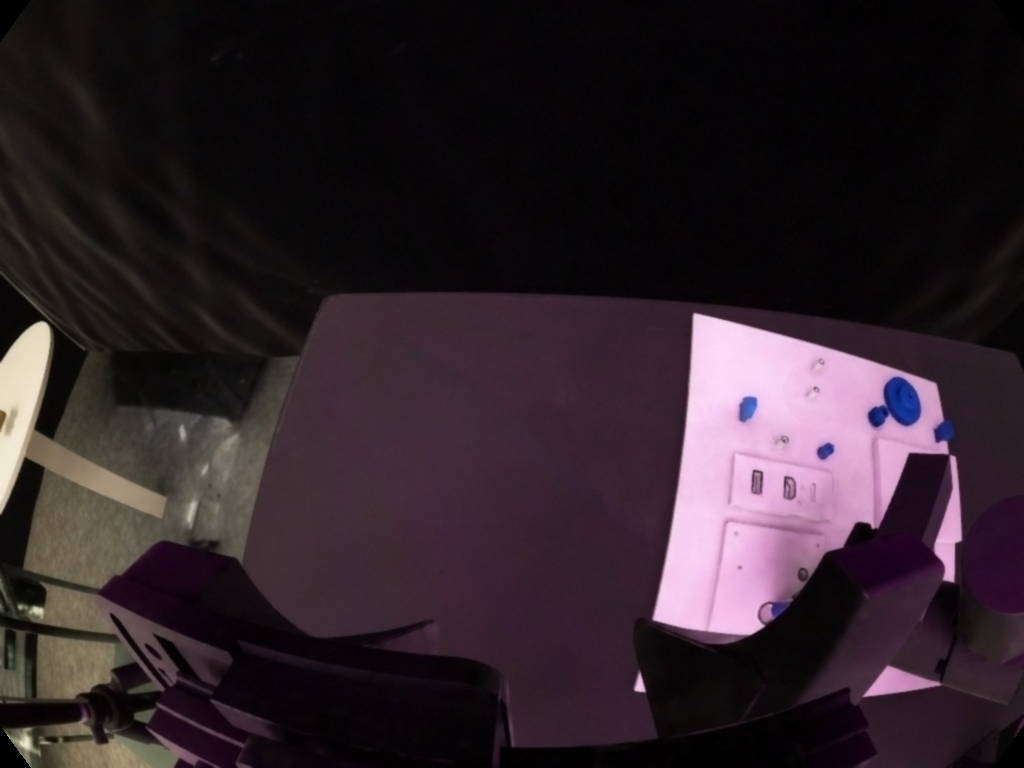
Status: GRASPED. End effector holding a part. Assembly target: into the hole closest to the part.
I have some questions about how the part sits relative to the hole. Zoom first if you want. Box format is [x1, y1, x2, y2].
[740, 570, 840, 670]
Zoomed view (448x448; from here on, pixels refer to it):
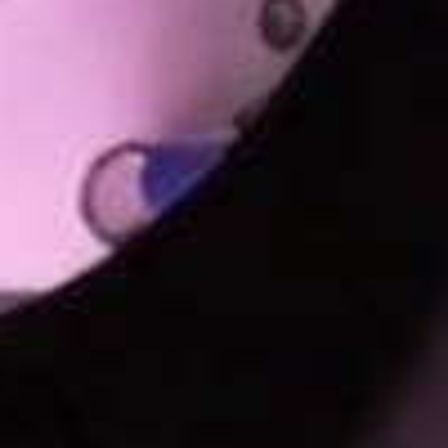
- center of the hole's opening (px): (129, 195)
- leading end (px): (171, 176)
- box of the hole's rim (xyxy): [92, 153, 164, 237]
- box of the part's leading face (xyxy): [138, 137, 203, 214]
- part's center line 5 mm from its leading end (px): (184, 176)
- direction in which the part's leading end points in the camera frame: [0.04, 0.45, 0.89]
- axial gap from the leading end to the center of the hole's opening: 3.5 mm
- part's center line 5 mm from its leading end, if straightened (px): (184, 175)
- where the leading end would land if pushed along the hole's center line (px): (163, 176)
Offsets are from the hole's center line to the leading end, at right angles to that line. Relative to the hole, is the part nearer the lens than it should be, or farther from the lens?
Farther
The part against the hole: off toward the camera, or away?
away
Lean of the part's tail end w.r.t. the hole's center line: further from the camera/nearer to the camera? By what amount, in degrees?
Can't tell exactly from this view: somewhere between 15° nearer and 13° further. A closer look or another angle would help.
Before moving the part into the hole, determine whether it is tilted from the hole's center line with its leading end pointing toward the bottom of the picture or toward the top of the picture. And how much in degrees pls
Unclear from this view: somewhere between 20° up and 9° down. A closer look or another angle would help.
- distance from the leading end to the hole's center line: 8.4 mm
